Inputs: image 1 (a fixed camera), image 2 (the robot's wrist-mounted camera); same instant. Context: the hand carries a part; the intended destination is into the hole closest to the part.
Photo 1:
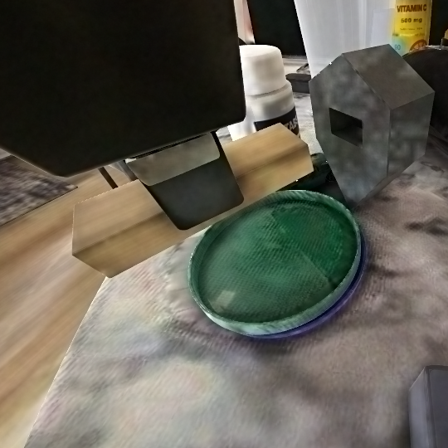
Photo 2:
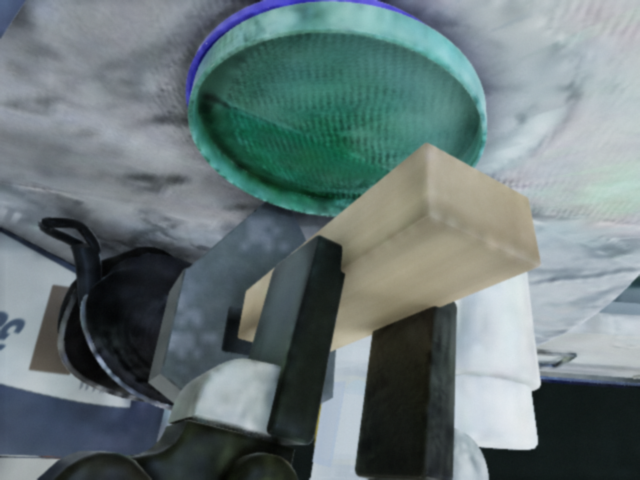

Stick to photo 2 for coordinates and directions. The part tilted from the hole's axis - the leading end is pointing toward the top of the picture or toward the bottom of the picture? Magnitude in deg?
Down, 2°
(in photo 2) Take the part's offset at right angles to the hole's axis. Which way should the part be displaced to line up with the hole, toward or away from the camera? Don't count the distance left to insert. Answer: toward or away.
away
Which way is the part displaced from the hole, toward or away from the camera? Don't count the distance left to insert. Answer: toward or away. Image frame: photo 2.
toward
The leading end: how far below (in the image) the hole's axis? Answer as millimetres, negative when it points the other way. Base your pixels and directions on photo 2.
+0.2
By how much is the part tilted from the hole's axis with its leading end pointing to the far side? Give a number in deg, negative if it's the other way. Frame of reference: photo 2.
-6
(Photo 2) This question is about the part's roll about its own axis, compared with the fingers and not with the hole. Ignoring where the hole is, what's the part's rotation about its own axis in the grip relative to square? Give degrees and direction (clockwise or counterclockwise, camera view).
5° counterclockwise
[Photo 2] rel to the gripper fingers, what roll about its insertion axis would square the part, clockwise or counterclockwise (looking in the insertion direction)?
clockwise
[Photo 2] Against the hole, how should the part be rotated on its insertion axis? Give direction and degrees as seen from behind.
Anticlockwise 3°
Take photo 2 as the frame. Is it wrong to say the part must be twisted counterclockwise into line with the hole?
No
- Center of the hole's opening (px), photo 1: (345, 127)
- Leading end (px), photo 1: (296, 146)
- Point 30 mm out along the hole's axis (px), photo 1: (298, 146)
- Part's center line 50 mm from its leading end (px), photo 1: (178, 200)
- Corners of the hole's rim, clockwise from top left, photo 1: (328, 107), (362, 120), (362, 149), (331, 133)
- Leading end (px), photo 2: (280, 324)
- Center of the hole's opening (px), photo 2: (260, 334)
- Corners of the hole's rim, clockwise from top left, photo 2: (229, 305), (296, 319), (292, 362), (221, 350)
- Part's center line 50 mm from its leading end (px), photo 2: (386, 263)
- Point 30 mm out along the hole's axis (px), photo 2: (293, 317)
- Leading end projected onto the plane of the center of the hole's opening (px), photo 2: (246, 342)
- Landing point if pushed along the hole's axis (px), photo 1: (351, 123)
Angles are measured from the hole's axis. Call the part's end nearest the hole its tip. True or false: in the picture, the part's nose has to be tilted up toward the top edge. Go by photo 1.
False
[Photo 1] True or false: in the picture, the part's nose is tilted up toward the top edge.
True
